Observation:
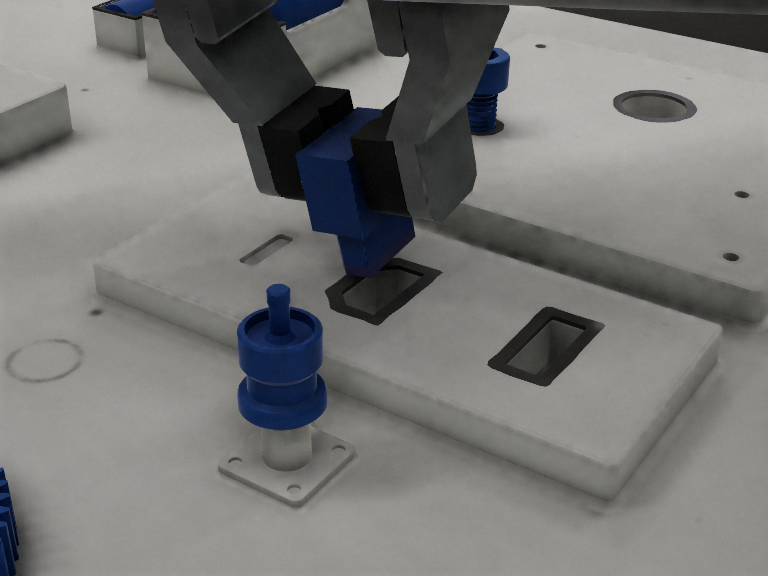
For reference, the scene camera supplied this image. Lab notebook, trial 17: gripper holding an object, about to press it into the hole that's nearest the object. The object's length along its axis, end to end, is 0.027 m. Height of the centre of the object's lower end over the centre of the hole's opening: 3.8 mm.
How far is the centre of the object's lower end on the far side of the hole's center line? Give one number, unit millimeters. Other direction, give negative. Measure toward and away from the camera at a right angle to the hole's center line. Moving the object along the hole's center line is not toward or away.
6.2

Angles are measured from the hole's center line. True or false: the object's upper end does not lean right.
true

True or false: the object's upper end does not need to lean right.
false
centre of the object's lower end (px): [377, 254]
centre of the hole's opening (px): [378, 286]
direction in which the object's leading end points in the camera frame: [0.17, 0.84, 0.51]
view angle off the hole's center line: 58.7°
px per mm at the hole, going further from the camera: 2.6
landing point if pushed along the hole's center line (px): [377, 270]
